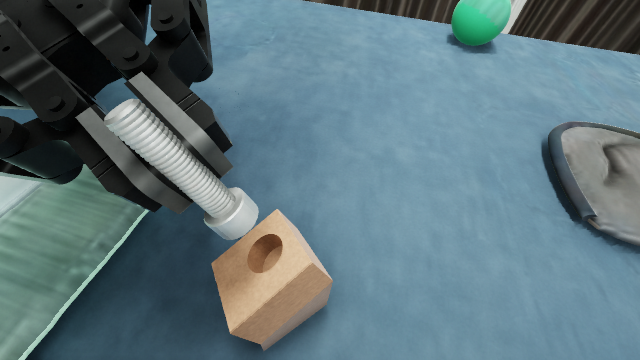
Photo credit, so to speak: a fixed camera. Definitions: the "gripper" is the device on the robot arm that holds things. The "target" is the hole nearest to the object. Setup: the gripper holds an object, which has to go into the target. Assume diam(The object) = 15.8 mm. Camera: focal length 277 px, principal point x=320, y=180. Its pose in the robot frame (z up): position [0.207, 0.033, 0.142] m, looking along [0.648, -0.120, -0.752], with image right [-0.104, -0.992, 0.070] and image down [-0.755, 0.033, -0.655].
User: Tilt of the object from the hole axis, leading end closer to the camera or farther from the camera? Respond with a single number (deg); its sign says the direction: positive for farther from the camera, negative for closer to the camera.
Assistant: 1
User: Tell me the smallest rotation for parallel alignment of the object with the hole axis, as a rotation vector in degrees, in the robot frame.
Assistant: [-3, -1, 1]
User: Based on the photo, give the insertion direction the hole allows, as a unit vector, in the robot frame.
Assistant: [-0.06, -0.49, -0.87]
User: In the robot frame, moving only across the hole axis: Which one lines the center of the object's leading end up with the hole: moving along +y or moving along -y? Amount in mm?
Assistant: +y, 3.2 mm
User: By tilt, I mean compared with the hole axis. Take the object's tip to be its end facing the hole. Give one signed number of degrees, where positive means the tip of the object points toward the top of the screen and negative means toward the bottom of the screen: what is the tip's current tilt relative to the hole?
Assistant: -3
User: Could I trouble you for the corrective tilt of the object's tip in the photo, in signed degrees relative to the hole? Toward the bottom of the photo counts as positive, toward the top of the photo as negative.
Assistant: -3°
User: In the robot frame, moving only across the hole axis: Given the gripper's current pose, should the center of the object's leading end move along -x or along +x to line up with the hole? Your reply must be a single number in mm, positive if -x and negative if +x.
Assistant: 1.4
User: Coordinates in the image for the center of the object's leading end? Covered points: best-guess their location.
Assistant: x=240, y=221
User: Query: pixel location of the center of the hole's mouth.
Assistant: x=264, y=252
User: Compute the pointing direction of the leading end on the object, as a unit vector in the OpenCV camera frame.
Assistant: [0.39, 0.64, 0.67]
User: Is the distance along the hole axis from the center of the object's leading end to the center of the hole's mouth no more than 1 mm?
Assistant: no
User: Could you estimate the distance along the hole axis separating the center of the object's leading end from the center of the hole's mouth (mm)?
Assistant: 20.8 mm
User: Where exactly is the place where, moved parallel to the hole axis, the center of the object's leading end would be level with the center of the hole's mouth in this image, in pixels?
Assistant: x=272, y=246
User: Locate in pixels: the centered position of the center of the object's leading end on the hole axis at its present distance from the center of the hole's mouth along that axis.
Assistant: x=231, y=228
